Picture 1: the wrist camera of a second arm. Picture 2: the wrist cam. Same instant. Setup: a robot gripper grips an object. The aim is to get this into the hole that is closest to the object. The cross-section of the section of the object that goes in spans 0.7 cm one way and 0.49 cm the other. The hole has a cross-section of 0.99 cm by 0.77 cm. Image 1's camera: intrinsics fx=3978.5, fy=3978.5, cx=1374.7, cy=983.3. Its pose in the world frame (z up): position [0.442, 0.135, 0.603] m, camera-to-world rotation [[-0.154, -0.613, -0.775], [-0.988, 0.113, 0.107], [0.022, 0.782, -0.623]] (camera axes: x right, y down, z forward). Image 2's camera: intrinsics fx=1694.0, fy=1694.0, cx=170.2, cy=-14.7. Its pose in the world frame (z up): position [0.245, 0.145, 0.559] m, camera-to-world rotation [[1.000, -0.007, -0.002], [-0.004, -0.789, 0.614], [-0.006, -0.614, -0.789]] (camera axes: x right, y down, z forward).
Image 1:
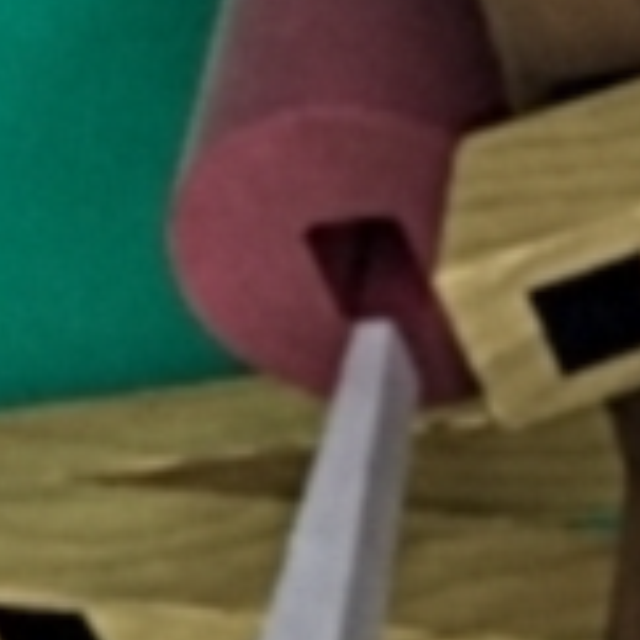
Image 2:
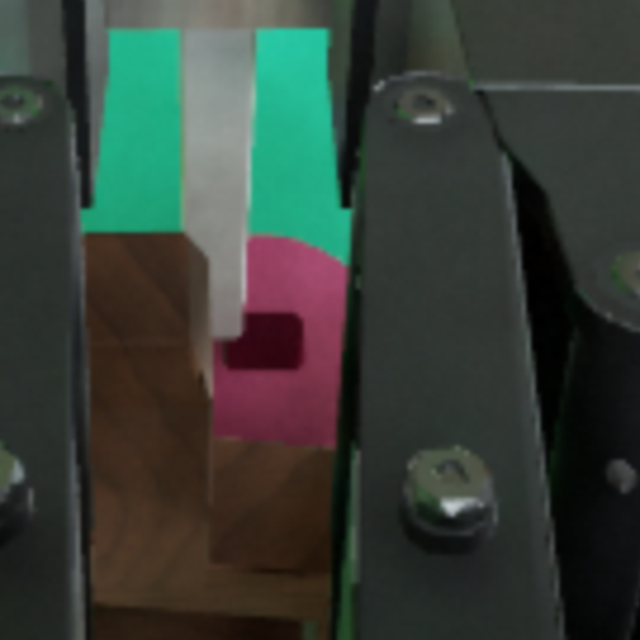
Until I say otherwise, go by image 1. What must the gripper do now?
Move the object 0.0025 m left and 0.0055 m closer to the camera. Then slide it straight in.
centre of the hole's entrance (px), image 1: (370, 269)
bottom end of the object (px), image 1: (389, 350)
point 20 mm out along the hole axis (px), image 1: (332, 455)
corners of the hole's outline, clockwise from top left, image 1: (296, 226), (397, 212), (441, 311), (344, 324)
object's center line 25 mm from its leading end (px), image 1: (334, 590)
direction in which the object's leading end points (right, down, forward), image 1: [0.01, -0.79, 0.62]
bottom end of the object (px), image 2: (212, 329)
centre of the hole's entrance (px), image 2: (263, 341)
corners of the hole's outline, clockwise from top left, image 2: (221, 311), (302, 311), (306, 370), (222, 371)
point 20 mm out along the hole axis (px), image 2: (269, 259)
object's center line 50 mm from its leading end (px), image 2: (216, 78)
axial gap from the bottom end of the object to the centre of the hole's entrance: 0.0023 m
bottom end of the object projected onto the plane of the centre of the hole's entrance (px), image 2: (212, 338)
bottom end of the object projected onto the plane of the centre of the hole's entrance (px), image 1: (393, 329)
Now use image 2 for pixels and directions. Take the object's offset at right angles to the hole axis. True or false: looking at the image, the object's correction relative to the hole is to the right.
True
